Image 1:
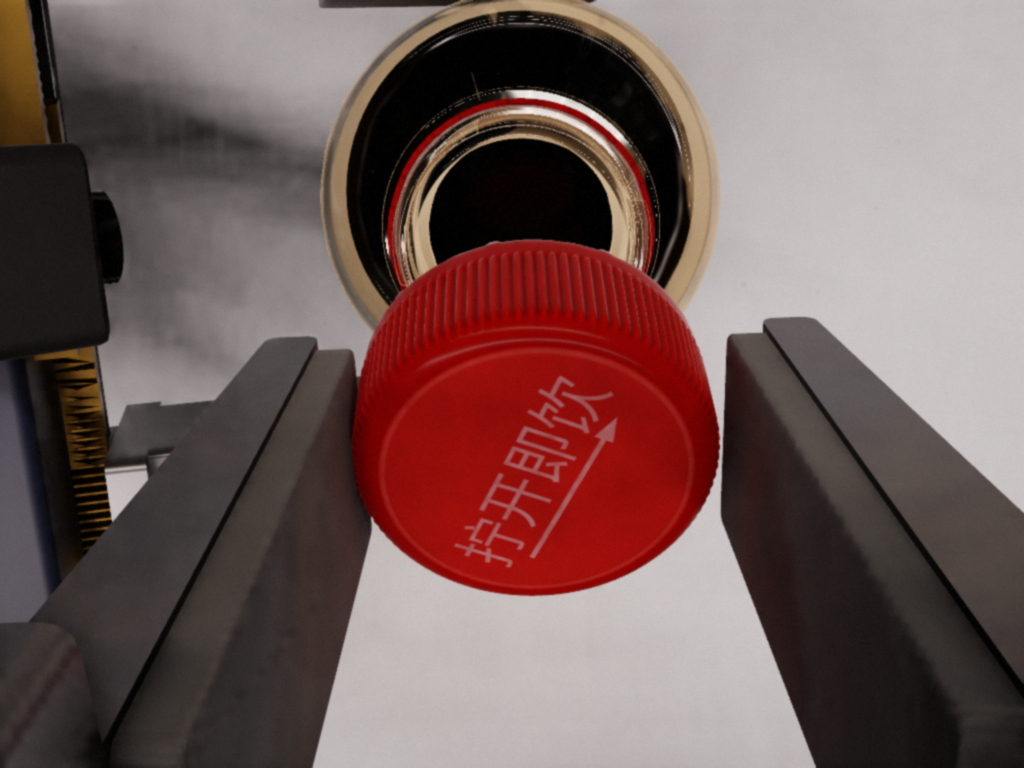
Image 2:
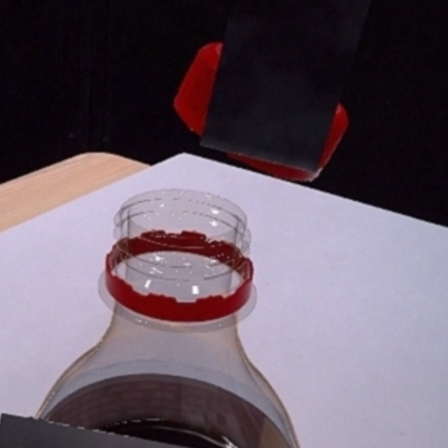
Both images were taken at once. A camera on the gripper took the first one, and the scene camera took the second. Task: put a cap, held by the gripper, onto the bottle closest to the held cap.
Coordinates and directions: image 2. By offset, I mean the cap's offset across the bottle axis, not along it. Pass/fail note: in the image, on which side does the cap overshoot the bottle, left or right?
Right
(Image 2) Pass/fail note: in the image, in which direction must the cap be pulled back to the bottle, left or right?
Left
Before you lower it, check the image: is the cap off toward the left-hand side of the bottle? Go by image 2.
No
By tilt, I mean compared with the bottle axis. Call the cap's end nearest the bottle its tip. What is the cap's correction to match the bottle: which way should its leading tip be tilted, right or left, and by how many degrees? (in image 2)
Right, 21 degrees
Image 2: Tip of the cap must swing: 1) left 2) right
2
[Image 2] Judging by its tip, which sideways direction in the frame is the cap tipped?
Left
